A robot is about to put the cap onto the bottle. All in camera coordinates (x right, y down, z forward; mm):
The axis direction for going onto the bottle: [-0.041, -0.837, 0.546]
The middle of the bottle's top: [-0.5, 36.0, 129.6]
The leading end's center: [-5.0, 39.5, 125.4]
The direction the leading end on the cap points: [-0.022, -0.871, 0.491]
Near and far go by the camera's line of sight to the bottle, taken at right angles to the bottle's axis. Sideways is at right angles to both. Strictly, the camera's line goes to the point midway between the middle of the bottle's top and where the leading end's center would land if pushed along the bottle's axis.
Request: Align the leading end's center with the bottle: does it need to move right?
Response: yes
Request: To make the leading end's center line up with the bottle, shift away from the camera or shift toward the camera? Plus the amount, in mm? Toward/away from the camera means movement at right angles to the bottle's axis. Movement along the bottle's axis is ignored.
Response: 1.6 mm away
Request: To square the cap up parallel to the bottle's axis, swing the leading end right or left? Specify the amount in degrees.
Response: 1.1° left
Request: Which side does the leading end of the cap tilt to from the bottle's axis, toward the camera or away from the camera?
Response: toward
